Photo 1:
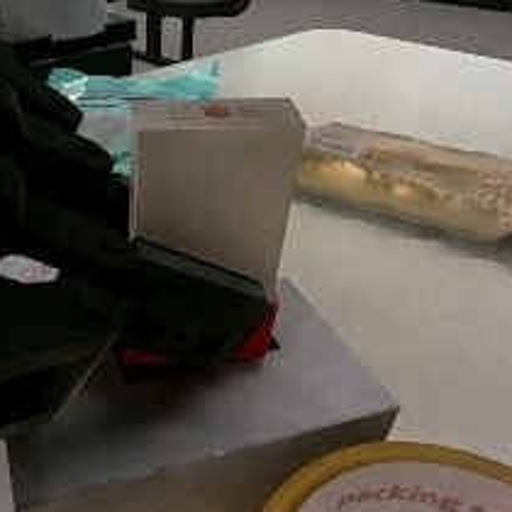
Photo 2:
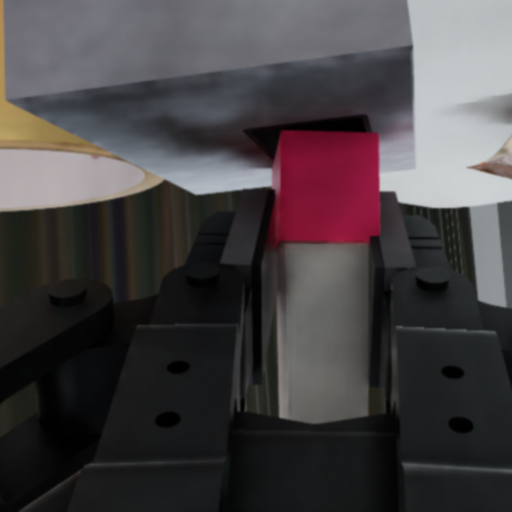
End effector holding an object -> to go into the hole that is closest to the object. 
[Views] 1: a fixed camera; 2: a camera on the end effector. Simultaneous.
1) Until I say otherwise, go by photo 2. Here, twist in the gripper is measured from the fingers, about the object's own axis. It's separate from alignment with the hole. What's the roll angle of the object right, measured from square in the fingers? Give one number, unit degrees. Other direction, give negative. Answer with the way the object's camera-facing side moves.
6
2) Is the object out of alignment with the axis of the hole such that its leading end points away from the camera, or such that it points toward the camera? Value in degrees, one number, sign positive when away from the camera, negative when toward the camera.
0
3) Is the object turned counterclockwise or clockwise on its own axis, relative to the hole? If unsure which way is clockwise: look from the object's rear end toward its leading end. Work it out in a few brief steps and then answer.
Across its leading end, its midline runs from x=275, y=151 to x=363, y=153
Matched to the hole, that would run from x=276, y=153 to x=363, y=151
So it's rolled about 13° clockwise
So: Clockwise
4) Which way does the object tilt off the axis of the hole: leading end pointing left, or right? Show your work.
Leading end at x=319, y=152
30 mm back along its center line: x=319, y=306
If it were straight, that would be at x=335, y=305
The difference has a component of 15.9 px left
At about 5.24 px/mm, that's 15.9 / 5.24 = 3.0 mm
Its rear end leans asin(3.0 / 30) = 6° that way, so its leading end points right
So: Right
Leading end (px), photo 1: x=191, y=336
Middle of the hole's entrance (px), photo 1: x=192, y=339
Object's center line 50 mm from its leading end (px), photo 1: x=210, y=173
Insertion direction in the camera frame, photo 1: [0.00, 0.77, 0.64]
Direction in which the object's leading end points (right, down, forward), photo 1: [-0.02, 0.70, 0.71]
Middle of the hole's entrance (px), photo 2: x=319, y=147
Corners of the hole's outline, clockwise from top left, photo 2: x=249, y=131, x=361, y=117, x=374, y=159, x=287, y=169
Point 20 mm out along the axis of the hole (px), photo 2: x=329, y=247
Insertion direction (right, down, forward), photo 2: [-0.10, -0.98, 0.20]
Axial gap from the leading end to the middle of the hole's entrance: 1.2 mm
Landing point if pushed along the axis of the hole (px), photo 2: x=319, y=146
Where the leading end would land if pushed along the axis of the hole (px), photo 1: x=191, y=339
